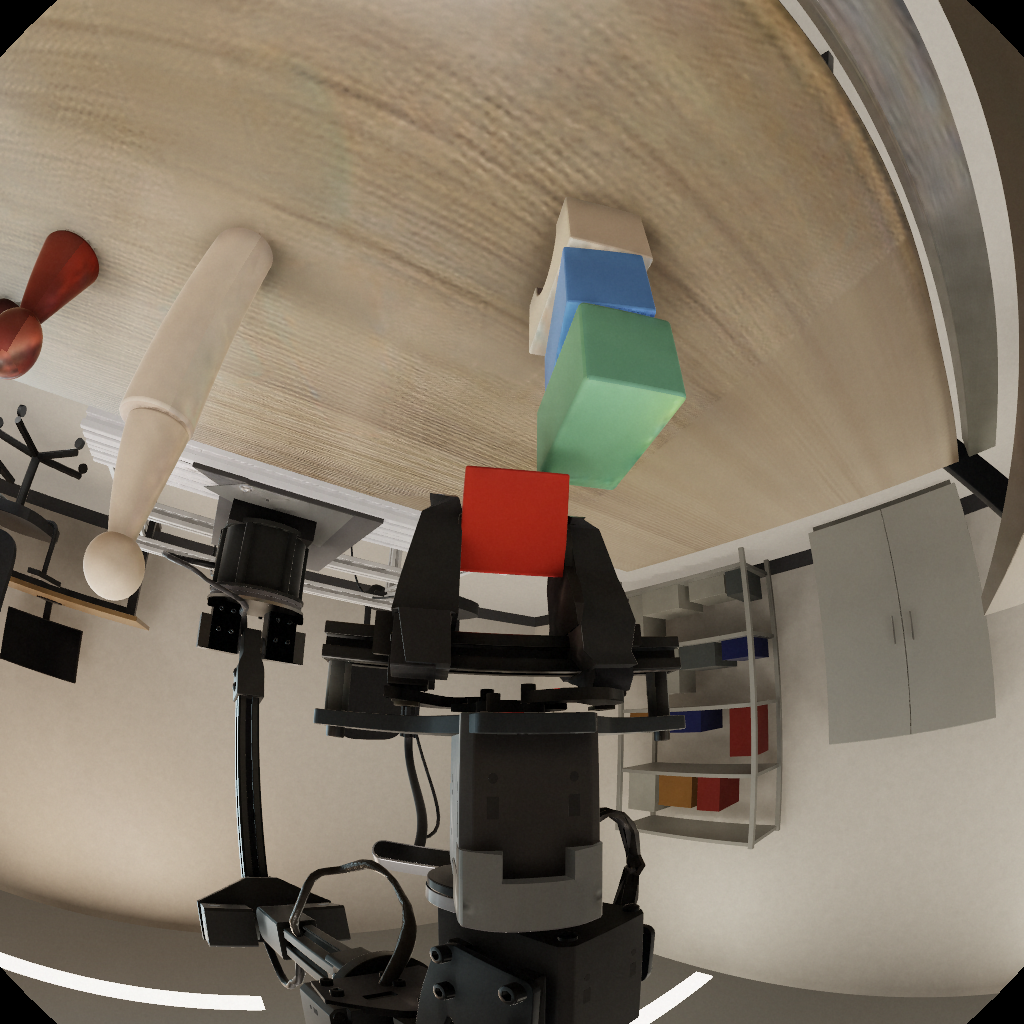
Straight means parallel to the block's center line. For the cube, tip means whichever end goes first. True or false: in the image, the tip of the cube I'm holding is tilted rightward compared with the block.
True

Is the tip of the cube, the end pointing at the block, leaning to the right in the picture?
Yes

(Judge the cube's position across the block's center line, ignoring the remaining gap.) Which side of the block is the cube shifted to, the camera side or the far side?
The far side, 9.1 mm.

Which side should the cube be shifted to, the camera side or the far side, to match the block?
The camera side, 9.1 mm.

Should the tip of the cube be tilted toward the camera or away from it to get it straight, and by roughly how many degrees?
Away from the camera, 15.6°

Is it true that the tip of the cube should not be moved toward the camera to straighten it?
Yes

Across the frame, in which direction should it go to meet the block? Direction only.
right

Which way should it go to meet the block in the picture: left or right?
Right
